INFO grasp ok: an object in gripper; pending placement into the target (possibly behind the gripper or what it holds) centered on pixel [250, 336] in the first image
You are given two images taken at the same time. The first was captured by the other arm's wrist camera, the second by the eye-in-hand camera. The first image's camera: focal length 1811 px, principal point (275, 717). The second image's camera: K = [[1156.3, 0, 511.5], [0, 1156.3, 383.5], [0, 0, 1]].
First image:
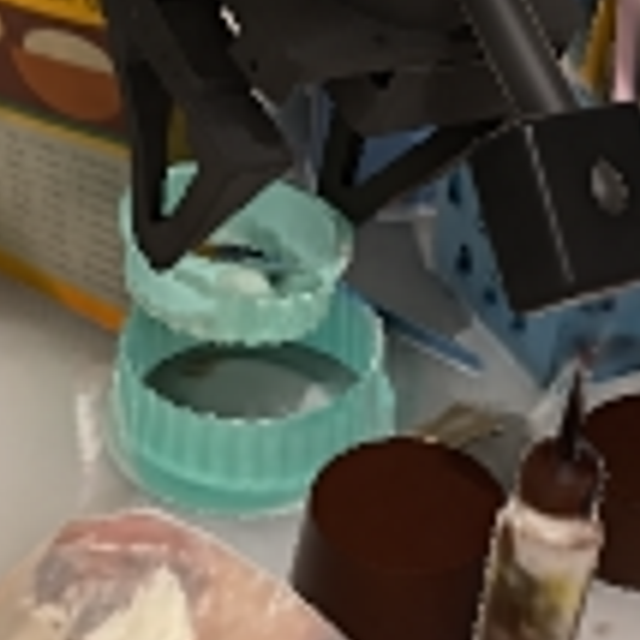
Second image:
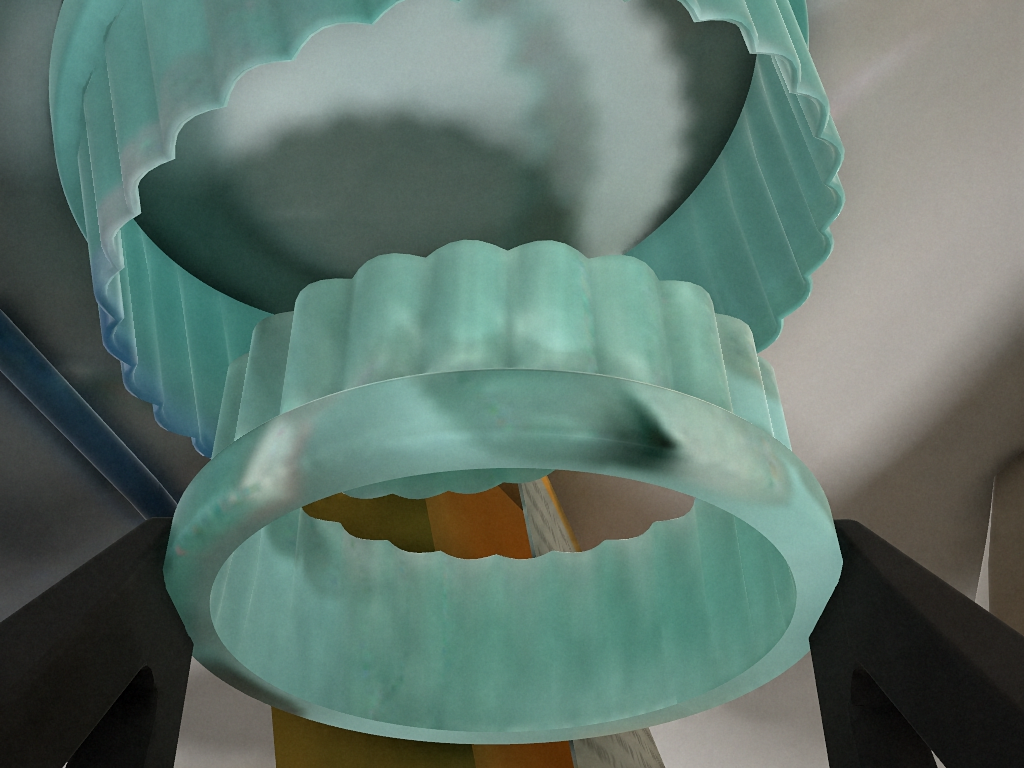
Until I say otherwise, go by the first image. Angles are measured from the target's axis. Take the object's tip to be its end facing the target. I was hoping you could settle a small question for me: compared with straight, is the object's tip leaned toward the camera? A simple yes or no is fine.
Yes

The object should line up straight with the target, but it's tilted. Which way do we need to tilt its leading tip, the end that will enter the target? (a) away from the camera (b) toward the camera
a

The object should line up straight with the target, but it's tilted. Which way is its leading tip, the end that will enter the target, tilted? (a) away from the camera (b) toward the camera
b

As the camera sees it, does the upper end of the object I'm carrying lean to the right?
Yes

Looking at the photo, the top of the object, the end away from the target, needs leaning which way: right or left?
left

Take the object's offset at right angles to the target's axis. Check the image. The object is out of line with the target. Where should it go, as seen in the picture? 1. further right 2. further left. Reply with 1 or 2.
1

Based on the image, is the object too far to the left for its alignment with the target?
Yes

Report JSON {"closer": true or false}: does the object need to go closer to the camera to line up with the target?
{"closer": true}

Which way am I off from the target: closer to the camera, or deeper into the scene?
Deeper into the scene.
